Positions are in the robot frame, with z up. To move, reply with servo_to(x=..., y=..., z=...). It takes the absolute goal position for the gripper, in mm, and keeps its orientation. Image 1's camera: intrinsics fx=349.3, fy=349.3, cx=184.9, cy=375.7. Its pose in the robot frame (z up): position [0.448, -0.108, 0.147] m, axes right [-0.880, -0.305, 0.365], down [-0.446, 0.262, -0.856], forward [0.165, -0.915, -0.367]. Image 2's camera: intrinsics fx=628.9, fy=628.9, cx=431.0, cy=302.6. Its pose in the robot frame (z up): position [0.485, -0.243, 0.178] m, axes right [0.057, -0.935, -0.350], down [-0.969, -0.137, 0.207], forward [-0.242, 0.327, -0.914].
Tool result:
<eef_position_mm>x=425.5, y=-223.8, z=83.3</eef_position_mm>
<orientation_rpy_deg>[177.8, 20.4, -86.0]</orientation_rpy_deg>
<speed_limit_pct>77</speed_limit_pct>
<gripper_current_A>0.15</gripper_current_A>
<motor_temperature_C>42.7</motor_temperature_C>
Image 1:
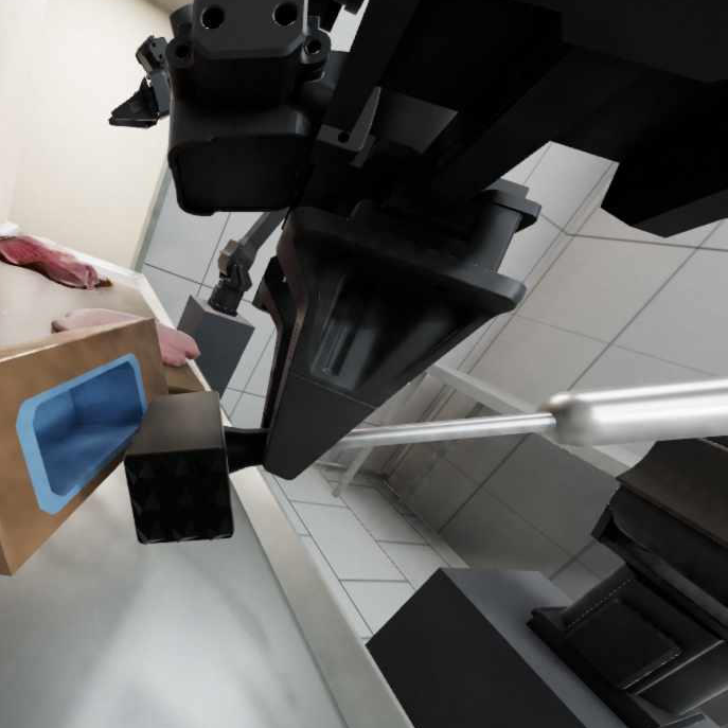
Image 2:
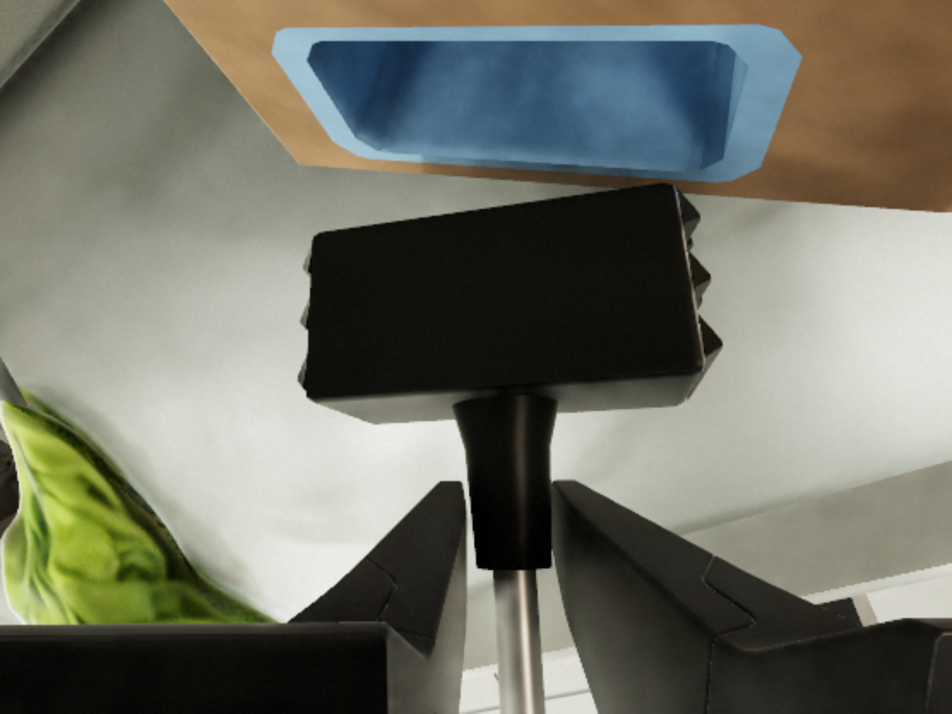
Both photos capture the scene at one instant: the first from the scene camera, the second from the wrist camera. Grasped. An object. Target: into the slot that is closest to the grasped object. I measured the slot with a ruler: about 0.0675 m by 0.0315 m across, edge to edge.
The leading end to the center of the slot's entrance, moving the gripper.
servo_to(x=448.2, y=-226.0, z=87.6)
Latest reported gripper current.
0.15 A
